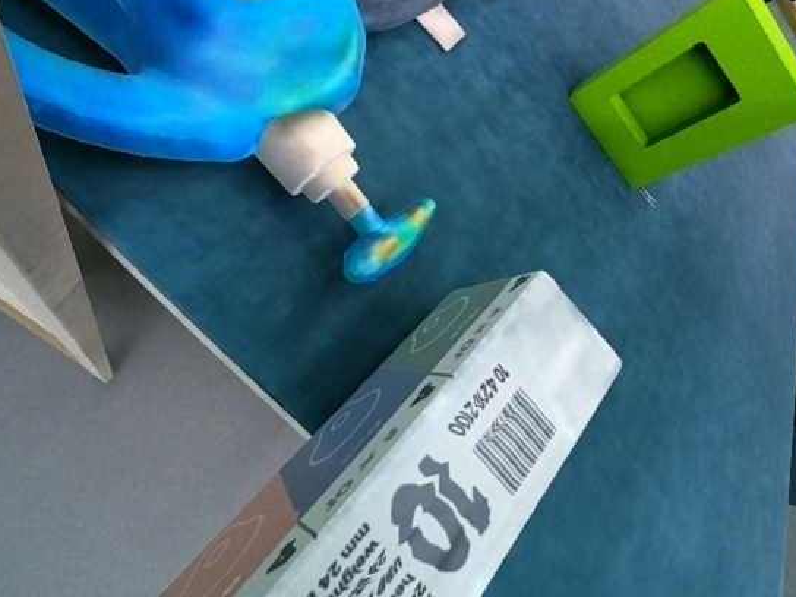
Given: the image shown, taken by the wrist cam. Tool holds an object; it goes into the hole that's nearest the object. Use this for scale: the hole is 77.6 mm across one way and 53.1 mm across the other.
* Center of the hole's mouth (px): [670, 99]
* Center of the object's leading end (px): [528, 320]
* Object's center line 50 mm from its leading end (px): [457, 408]
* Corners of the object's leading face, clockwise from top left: [455, 289], [549, 265], [626, 362], [513, 359]
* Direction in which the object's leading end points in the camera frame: [0.64, -0.61, 0.46]
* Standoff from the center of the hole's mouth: 250 mm
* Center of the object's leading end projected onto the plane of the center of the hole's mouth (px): [662, 95]
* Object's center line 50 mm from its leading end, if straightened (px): [472, 413]
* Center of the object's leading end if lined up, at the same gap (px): [542, 329]
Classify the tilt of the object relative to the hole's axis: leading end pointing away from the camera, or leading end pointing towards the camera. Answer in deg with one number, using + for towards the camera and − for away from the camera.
+7
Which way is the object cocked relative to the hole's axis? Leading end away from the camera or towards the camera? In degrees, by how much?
Towards, 7°
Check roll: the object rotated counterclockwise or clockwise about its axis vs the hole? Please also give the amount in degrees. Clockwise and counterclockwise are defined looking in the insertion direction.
Counterclockwise, 2°
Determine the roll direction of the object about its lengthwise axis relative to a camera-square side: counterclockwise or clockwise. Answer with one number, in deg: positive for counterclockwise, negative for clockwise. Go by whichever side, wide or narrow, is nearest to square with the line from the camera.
-26
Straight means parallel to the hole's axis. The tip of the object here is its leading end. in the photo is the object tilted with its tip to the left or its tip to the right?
right
